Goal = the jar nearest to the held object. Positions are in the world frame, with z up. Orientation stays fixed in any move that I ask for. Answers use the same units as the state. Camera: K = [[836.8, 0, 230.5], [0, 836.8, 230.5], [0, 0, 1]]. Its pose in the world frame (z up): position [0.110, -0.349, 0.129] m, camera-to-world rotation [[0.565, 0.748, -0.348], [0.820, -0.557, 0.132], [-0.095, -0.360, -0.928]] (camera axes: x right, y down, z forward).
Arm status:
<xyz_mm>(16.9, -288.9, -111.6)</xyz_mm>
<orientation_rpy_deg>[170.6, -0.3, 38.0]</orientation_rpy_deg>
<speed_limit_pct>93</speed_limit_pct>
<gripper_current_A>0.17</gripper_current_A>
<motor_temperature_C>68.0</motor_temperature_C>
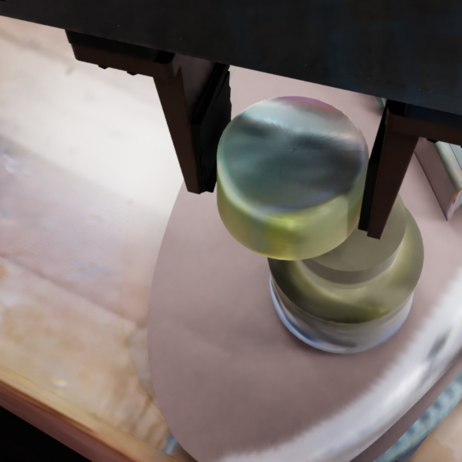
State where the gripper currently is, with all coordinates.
(16.9, -288.9, -111.6)
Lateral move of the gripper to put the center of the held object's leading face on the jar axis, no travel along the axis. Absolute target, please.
(30.4, -275.8, -111.6)
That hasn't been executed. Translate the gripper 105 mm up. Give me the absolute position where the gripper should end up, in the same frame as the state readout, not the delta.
(16.9, -288.9, -6.6)
